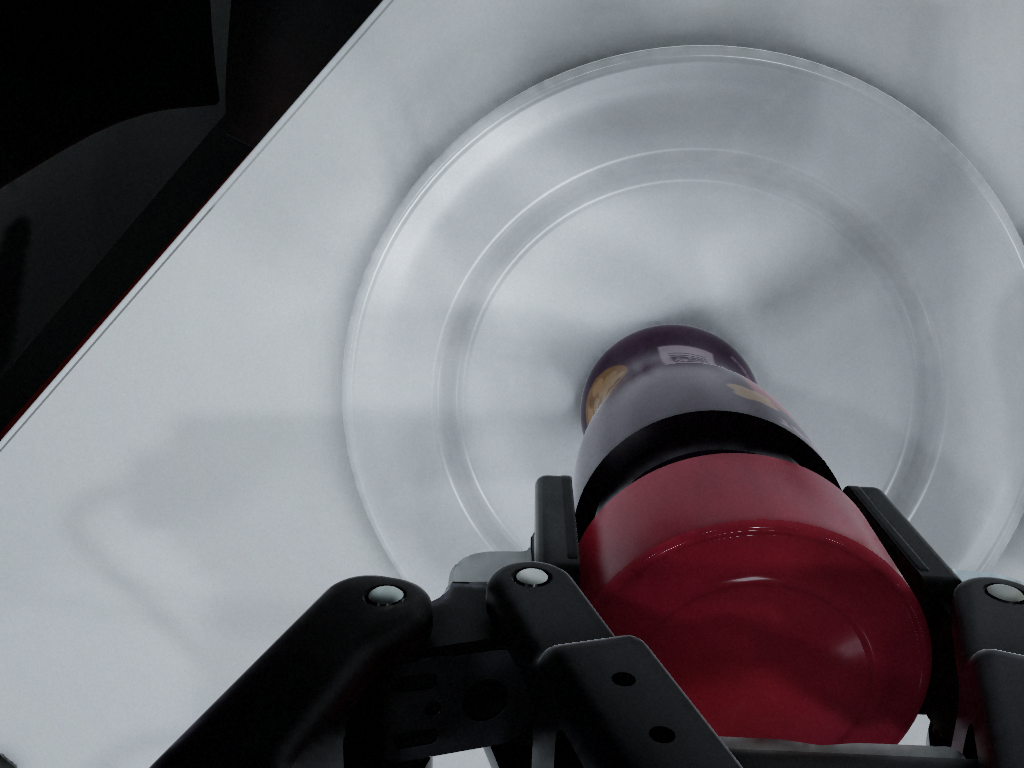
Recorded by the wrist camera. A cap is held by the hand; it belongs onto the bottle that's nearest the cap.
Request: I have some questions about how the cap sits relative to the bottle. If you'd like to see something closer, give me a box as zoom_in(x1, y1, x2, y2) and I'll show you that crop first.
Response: zoom_in(484, 228, 1024, 768)
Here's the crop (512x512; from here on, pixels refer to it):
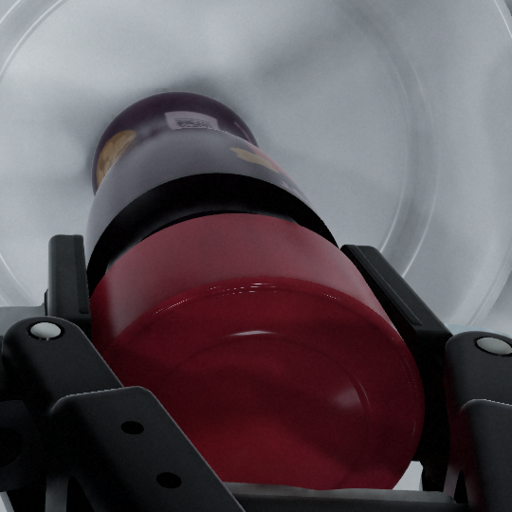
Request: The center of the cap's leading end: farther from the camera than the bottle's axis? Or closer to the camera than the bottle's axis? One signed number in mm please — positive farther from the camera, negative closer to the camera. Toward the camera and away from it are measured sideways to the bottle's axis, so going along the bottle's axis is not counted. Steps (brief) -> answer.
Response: Leading end at (226, 345), bottle at (222, 324)
Gap along the axis ≈ 6.3 mm
Pushed straight on, it lands at (221, 329)
Its miss has a component of 4.4 px farther from the camera
Scale that way ≈ 5.32 px/mm
Offset = 4.4 / 5.32 = 0.8 mm
=> 0.8
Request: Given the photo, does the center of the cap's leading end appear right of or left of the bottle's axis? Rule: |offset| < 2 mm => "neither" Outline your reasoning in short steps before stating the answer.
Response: Leading end at (226, 345), bottle at (222, 324)
Gap along the axis ≈ 6.3 mm
Pushed straight on, it lands at (221, 329)
Its miss has a component of 1.7 px left
Scale that way ≈ 5.77 px/mm
Offset = 1.7 / 5.77 = 0.3 mm
=> neither
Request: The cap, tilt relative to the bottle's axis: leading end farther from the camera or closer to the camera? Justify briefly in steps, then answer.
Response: Leading end at (226, 345)
20 mm back along its center line: (249, 423)
If it were straight, that would be at (244, 405)
The difference has a component of 19.1 px farther from the camera
At about 6.22 px/mm, that's 19.1 / 6.22 = 3.1 mm
Its tail end leans asin(3.1 / 20) = 9° that way, so its leading end points closer to the camera
=> closer
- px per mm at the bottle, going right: 5.8
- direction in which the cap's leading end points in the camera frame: [0.04, -0.37, 0.93]
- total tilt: 9 degrees
